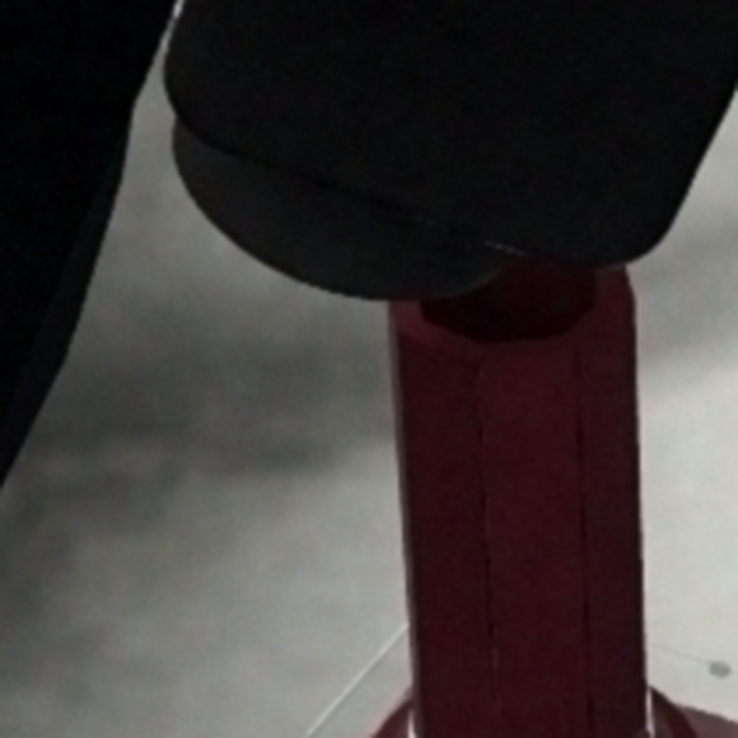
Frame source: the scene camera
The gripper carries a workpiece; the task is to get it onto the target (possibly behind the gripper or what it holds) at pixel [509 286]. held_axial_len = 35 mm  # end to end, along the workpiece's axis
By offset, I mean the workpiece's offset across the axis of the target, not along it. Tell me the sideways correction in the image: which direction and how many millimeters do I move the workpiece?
Right, 7.3 mm
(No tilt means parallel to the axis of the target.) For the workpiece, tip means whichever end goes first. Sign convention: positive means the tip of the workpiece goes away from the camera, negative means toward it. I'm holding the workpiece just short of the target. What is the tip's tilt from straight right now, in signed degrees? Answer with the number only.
7
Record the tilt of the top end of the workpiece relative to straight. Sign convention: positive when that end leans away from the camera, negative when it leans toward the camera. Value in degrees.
-7°
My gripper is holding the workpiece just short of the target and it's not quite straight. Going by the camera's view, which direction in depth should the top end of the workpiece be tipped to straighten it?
Away from the camera
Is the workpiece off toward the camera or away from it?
toward
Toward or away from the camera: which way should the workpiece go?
Away from the camera
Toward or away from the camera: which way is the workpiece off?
Toward the camera
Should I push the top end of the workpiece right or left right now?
Left
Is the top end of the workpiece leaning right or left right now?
Right
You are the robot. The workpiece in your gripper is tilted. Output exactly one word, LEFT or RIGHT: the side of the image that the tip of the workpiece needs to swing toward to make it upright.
RIGHT
